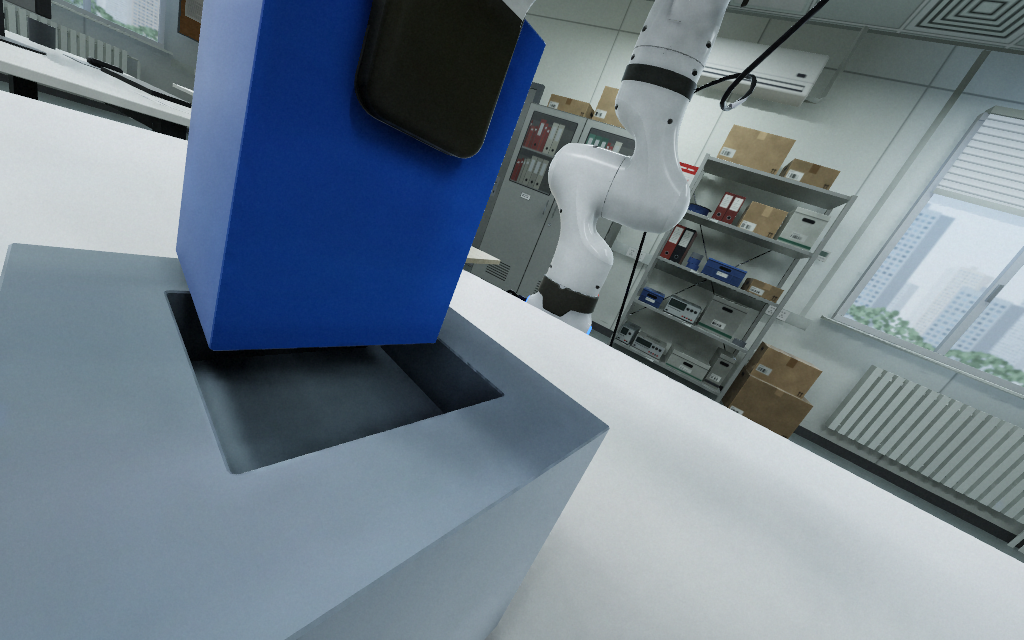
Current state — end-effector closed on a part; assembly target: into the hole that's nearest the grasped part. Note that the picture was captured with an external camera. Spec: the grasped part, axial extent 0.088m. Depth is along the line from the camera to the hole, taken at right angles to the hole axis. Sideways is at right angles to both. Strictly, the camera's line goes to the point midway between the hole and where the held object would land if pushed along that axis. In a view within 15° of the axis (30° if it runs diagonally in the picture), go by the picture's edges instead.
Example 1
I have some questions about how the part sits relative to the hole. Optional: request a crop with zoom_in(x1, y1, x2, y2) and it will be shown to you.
zoom_in(70, 0, 680, 610)
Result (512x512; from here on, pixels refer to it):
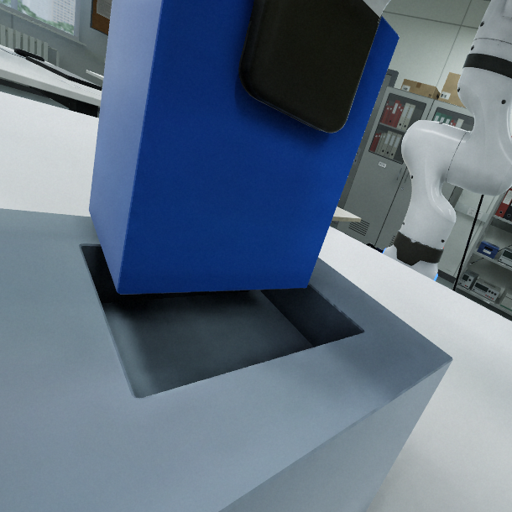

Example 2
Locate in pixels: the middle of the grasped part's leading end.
(204, 251)

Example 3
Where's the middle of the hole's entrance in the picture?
(234, 291)

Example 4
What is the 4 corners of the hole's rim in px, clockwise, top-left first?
(78, 243), (271, 251), (365, 331), (134, 399)

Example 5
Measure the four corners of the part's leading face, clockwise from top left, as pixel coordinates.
(88, 210), (245, 230), (307, 288), (117, 296)

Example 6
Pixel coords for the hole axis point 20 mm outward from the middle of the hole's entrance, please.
(253, 219)

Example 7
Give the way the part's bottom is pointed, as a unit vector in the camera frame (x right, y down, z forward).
[-0.38, 0.88, 0.28]

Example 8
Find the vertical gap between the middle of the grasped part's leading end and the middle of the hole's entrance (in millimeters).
2

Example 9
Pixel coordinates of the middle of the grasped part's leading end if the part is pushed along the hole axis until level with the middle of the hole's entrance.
(202, 257)

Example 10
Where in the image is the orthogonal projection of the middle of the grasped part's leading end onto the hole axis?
(236, 285)

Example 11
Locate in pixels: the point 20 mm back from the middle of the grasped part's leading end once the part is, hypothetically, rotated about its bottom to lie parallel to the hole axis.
(218, 185)

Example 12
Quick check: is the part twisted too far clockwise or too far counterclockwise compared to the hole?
clockwise

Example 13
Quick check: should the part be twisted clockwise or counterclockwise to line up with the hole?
counterclockwise

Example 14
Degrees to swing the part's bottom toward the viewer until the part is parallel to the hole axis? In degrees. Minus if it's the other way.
0

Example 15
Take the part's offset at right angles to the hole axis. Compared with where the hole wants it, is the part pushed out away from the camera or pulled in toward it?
Pushed out

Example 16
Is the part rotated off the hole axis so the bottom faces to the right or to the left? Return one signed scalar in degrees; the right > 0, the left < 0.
-1
